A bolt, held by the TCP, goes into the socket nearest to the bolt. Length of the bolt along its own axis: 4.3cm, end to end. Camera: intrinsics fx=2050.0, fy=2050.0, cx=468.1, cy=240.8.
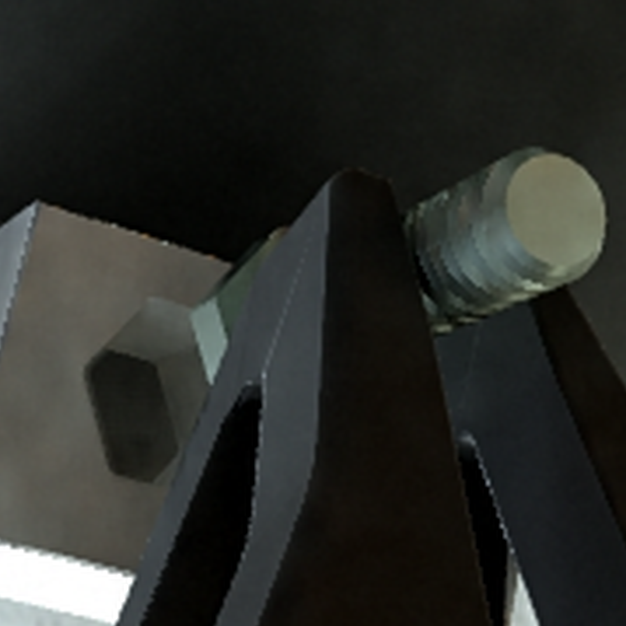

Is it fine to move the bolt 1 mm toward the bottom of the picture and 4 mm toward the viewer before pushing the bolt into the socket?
No. Tilt the bolt's rear end 2 degrees toward the bottom of the picture, pivoting on its leading end. Then make that move, and guide it straight in.
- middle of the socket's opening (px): [180, 397]
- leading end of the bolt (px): [281, 342]
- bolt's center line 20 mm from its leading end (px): [391, 289]
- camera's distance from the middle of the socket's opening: 17.0 cm
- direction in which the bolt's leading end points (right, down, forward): [-0.45, 0.22, 0.86]
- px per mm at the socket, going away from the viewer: 11.5
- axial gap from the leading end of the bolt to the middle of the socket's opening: 14 mm
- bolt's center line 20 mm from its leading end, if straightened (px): [394, 300]
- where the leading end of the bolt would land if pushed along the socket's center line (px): [217, 367]
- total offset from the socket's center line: 4 mm
